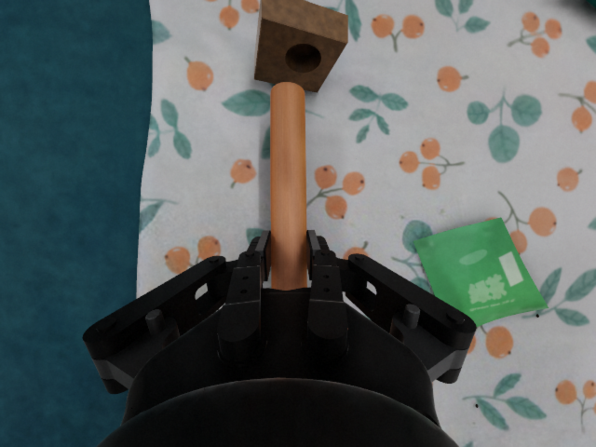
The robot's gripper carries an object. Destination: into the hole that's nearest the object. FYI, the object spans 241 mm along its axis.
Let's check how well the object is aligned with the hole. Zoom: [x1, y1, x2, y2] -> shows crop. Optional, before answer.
[180, 0, 440, 260]
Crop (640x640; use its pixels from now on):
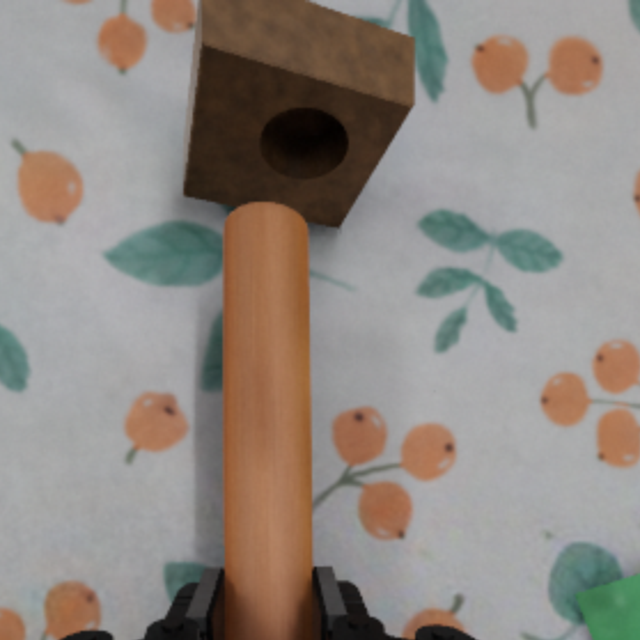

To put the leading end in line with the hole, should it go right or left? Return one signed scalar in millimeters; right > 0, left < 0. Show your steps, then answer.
Leading end at (266, 228), hole at (304, 146)
Gap along the axis ≈ 24.4 mm
Pushed straight in, it lands at (266, 151)
Its miss has a component of 37.6 px left
Scale that way ≈ 3.22 px/mm
Offset = 37.6 / 3.22 = 11.7 mm
Answer: 11.7

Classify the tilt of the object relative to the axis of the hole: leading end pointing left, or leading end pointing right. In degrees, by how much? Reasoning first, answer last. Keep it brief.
Leading end at (266, 228)
50 mm back along its center line: (267, 388)
If it were straight, that would be at (265, 388)
The difference has a component of 1.7 px right
At about 3.22 px/mm, that's 1.7 / 3.22 = 0.5 mm
Its rear end leans asin(0.5 / 50) = 1° that way, so its leading end points left
Answer: 1° left

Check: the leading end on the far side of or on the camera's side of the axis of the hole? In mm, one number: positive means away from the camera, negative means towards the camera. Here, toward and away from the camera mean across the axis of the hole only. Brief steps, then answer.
Leading end at (266, 228), hole at (304, 146)
Gap along the axis ≈ 24.4 mm
Pushed straight in, it lands at (266, 151)
Its miss has a component of 5.8 px away from the camera
Scale that way ≈ 2.64 px/mm
Offset = 5.8 / 2.64 = 2.2 mm
Answer: 2.2

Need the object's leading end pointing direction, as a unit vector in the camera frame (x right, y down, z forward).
[-0.01, -1.00, 0.01]

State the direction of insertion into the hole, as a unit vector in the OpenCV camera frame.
[0.00, -1.00, 0.02]

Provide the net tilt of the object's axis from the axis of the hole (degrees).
1
